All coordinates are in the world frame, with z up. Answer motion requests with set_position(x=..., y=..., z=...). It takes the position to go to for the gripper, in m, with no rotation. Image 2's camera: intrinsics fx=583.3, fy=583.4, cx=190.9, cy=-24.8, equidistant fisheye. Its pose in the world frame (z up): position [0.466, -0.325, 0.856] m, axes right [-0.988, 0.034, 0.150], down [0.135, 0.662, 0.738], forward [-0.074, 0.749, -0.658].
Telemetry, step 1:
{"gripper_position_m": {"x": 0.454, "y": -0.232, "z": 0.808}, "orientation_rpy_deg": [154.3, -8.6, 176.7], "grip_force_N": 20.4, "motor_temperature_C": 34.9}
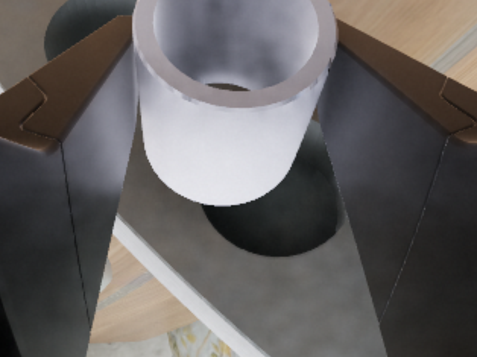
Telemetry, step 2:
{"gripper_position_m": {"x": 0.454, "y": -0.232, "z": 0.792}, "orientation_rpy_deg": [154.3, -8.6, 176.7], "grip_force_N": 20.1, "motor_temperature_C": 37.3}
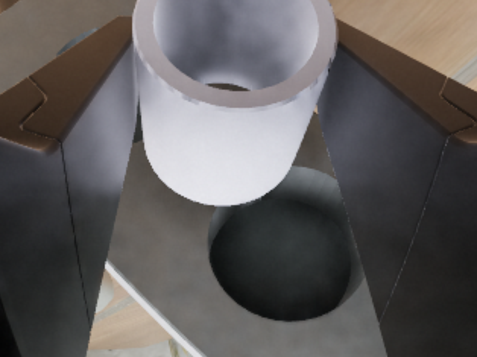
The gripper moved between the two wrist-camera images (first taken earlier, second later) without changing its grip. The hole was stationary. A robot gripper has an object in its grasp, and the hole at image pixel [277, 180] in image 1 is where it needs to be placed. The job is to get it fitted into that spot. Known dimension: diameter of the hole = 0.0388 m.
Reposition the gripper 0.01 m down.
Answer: set_position(x=0.454, y=-0.232, z=0.782)
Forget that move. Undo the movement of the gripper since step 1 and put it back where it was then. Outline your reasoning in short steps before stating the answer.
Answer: Now at {"x": 0.454, "y": -0.232, "z": 0.792}
Move by {"x": 0.000, "y": 0.000, "z": 0.016}
x: 0.454 + 0.000 = 0.454
y: -0.232 + 0.000 = -0.232
z: 0.792 + 0.016 = 0.808
=> set_position(x=0.454, y=-0.232, z=0.808)
